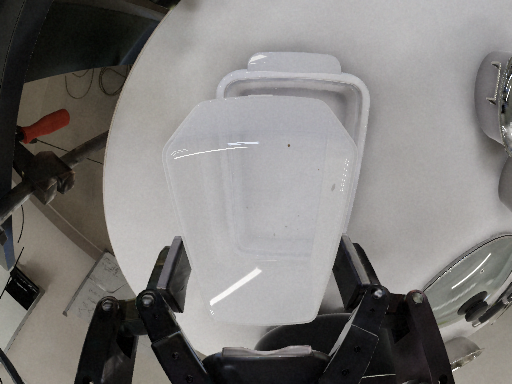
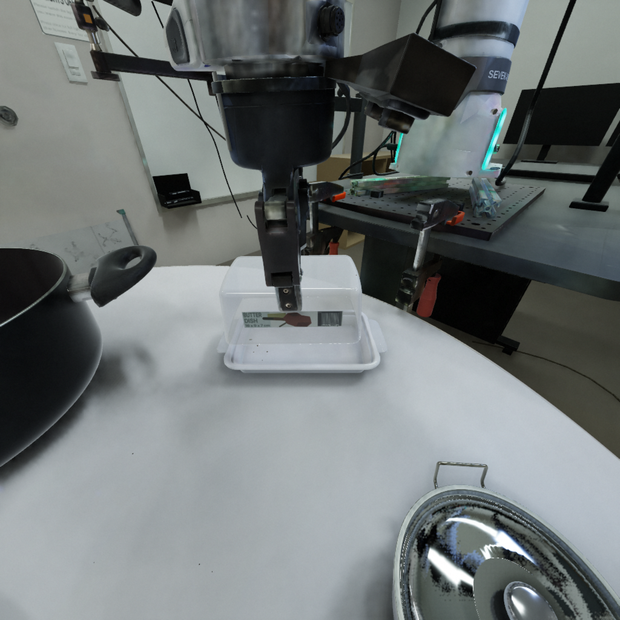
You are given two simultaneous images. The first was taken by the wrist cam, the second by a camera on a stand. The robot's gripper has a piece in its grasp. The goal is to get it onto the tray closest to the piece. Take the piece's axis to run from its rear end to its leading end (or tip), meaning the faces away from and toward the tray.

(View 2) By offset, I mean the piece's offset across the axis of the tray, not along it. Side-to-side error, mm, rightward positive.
-9.0 mm

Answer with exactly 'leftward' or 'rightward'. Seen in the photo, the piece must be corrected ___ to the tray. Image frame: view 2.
rightward

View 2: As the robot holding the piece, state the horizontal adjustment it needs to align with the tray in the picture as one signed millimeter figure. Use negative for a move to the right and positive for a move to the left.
-9.0 mm

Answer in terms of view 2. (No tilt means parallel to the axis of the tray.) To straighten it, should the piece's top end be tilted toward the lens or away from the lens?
Away from the lens, 3.6 degrees.

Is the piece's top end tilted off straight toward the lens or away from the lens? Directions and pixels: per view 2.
Toward the lens, 3.6 degrees.

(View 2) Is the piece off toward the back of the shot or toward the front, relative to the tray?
Toward the back

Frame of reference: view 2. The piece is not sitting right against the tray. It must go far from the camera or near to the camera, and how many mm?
Near to the camera, by 20.5 mm.

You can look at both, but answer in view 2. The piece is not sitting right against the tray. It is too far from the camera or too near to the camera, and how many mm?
Too far from the camera, by 20.5 mm.
